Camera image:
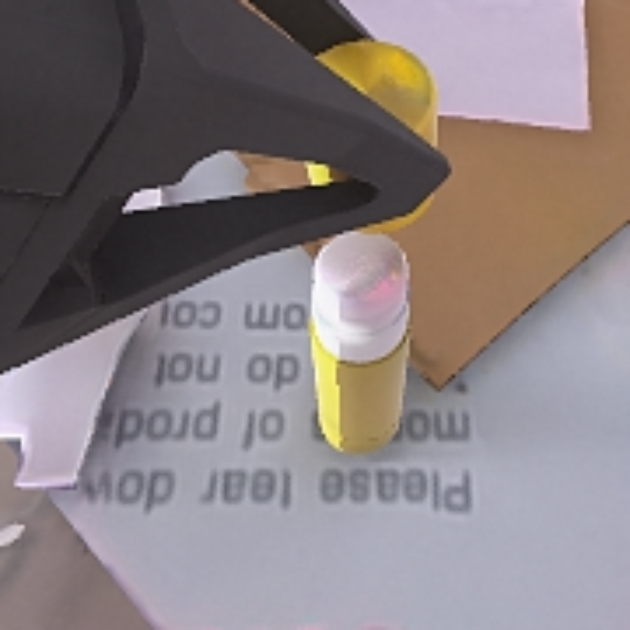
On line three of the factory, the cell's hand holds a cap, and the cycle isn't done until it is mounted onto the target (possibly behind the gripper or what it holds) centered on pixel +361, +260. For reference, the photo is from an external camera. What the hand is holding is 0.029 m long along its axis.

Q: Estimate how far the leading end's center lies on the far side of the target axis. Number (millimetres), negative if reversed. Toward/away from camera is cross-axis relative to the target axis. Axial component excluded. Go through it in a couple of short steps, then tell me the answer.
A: Leading end at (374, 179), target at (361, 260)
Gap along the axis ≈ 15.1 mm
Pushed straight on, it lands at (373, 218)
Its miss has a component of 41.6 px further from the camera
Scale that way ≈ 3.89 px/mm
Offset = 41.6 / 3.89 = 10.7 mm
Answer: +10.7
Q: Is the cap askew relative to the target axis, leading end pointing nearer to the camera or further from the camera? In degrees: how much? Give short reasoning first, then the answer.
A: Leading end at (374, 179)
20 mm back along its center line: (368, 121)
If it were straight, that would be at (376, 117)
The difference has a component of 4.1 px nearer to the camera
At about 4.13 px/mm, that's 4.1 / 4.13 = 1.0 mm
Its top leans asin(1.0 / 20) = 3° that way, so its leading end points further from the camera
Answer: Further, 3°
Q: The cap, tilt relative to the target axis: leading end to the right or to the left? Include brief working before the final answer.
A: Leading end at (374, 179)
20 mm back along its center line: (368, 121)
If it were straight, that would be at (376, 117)
The difference has a component of 8.1 px to the left
At about 5.35 px/mm, that's 8.1 / 5.35 = 1.5 mm
Its top leans asin(1.5 / 20) = 4° that way, so its leading end points to the right
Answer: Right
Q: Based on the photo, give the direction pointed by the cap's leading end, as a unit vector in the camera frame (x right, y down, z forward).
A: [-0.03, 0.50, 0.87]
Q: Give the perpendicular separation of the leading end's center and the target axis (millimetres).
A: 11.0 mm
